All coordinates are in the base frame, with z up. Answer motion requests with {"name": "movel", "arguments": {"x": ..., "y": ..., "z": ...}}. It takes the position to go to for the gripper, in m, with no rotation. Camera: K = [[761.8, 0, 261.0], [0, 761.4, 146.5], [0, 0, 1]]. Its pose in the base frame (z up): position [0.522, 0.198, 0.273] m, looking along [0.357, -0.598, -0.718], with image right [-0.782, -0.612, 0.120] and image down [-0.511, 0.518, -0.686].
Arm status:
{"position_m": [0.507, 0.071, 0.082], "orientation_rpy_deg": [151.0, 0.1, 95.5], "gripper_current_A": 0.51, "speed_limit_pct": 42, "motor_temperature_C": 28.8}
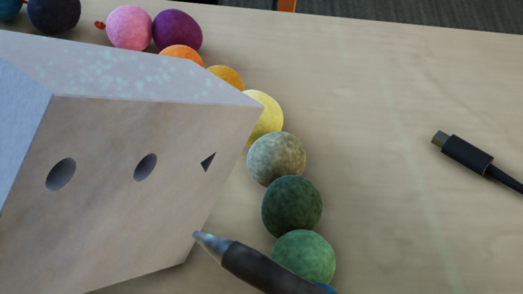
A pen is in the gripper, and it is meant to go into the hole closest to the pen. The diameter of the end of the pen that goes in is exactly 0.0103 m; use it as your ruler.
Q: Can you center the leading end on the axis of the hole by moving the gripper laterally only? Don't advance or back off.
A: {"name": "movel", "arguments": {"x": 0.507, "y": 0.061, "z": 0.082}}

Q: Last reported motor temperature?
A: 28.8 C

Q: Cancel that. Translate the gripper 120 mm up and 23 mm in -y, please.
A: {"name": "movel", "arguments": {"x": 0.507, "y": 0.048, "z": 0.202}}
